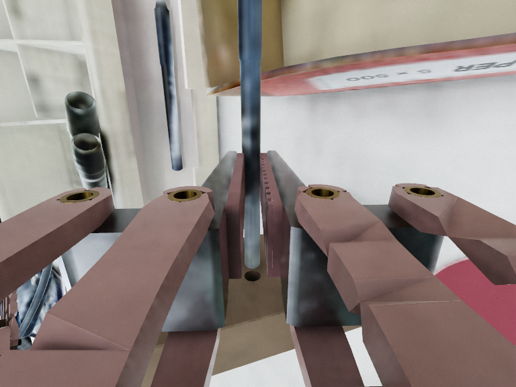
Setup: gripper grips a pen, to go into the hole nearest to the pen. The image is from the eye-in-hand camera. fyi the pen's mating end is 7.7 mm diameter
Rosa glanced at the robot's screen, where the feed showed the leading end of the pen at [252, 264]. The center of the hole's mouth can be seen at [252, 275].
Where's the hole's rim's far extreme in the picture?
[252, 270]

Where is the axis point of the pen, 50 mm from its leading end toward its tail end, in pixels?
[251, 172]

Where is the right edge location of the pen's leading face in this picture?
[260, 264]

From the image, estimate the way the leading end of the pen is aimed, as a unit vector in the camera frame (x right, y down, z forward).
[0.00, 0.91, 0.42]

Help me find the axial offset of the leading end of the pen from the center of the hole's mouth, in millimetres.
5 mm

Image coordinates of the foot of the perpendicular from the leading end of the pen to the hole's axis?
[252, 267]

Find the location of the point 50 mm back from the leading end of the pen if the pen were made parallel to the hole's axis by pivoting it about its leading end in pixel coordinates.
[252, 170]

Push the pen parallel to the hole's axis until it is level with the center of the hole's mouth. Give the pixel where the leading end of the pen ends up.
[252, 272]

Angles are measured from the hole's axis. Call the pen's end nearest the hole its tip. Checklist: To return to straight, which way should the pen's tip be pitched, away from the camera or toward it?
The tip should be pitched 4° toward the camera.

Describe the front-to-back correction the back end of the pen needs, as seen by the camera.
Leaning away from the camera

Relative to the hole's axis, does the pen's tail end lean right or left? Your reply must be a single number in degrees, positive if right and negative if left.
-1

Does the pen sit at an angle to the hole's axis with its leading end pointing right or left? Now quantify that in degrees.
right, 1 degree

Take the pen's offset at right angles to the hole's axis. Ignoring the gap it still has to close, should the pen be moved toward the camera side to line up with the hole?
Yes

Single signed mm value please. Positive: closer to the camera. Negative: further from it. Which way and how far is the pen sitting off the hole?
-2
